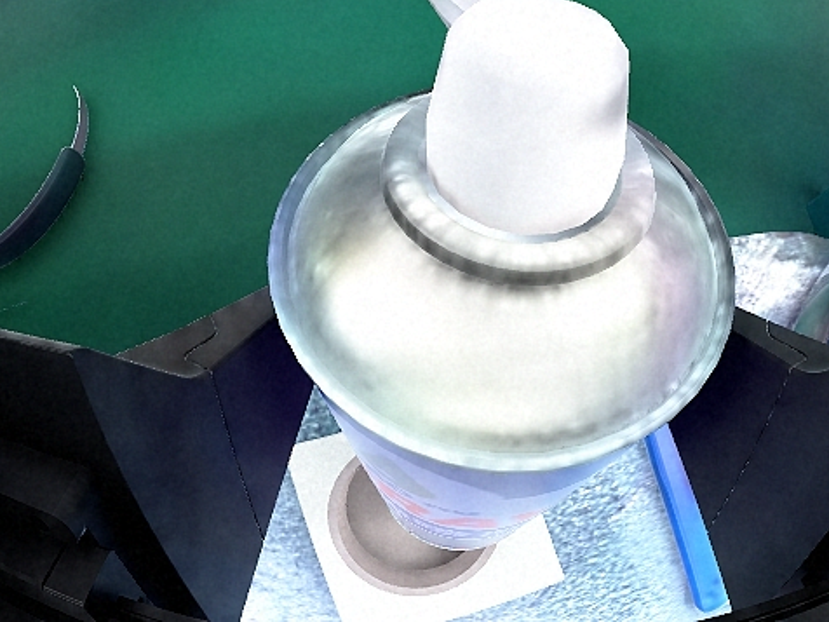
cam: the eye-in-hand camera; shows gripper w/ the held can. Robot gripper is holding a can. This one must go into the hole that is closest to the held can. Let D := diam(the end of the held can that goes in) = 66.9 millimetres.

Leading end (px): (461, 472)
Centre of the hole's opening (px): (414, 518)
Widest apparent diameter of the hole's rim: 156 px
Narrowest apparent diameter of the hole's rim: 143 px
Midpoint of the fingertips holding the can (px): (476, 293)
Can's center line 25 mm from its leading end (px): (464, 458)
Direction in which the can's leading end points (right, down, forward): [0.00, 0.66, 0.75]
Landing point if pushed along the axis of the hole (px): (459, 468)
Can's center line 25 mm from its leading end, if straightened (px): (467, 479)
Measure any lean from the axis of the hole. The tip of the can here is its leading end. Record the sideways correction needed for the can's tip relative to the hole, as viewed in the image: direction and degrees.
Left, 2°
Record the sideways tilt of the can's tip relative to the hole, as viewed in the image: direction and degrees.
Right, 2°
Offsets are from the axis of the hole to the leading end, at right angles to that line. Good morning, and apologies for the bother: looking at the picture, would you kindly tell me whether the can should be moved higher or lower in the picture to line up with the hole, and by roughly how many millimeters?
Lower, by 22.6 mm
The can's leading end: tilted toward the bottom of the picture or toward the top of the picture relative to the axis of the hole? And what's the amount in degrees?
18 deg down
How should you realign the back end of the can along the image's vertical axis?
Tilt it down
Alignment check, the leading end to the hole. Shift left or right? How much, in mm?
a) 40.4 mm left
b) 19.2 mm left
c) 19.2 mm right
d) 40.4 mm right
b
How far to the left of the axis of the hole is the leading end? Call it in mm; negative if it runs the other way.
-19.2
